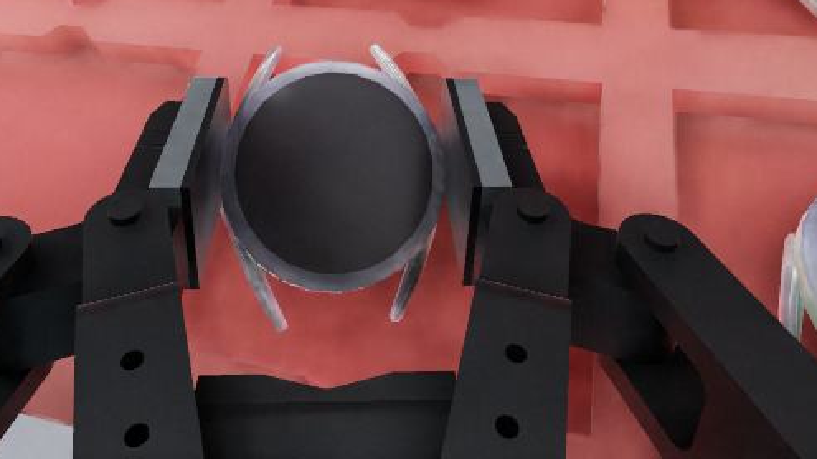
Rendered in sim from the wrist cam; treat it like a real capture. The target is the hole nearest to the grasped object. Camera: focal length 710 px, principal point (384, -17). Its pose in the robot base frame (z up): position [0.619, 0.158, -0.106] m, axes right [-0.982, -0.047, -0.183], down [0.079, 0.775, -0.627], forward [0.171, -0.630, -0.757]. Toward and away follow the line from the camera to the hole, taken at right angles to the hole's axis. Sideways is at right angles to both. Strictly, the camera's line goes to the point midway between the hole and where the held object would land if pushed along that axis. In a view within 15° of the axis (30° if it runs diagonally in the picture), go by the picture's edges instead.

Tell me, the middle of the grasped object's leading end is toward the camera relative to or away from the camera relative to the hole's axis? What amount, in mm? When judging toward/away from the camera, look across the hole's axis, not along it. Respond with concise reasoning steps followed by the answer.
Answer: Lower end at (331, 176), hole at (386, 204)
Gap along the axis ≈ 12.2 mm
Pushed straight in, it lands at (344, 199)
Its miss has a component of 25.5 px away from the camera
Scale that way ≈ 4.13 px/mm
Offset = 25.5 / 4.13 = 6.2 mm
Answer: Away, 6.2 mm

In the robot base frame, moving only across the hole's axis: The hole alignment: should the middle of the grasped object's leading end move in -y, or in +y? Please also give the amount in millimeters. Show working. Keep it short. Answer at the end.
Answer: Move right ≈ 7.9 mm, along [-0.87, -0.49, 0.00]
Move away from the camera ≈ -6.2 mm, along [0.49, -0.87, 0.00]
y: 7.9 × -0.49 + -6.2 × -0.87 = 1.5 mm
Answer: +y, 1.5 mm

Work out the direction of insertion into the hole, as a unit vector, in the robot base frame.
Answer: [0.00, 0.00, -1.00]

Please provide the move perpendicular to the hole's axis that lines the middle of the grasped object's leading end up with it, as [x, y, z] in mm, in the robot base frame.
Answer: [-9.9, 1.5, 0.0]

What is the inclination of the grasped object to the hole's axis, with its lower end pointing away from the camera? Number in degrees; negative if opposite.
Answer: 22

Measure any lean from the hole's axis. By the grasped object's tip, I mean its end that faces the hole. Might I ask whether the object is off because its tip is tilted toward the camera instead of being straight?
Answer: No
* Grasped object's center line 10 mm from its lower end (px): (335, 167)
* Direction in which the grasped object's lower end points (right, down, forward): [-0.15, 0.42, 0.89]
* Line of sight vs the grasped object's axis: 11 degrees
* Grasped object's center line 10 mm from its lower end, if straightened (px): (319, 156)
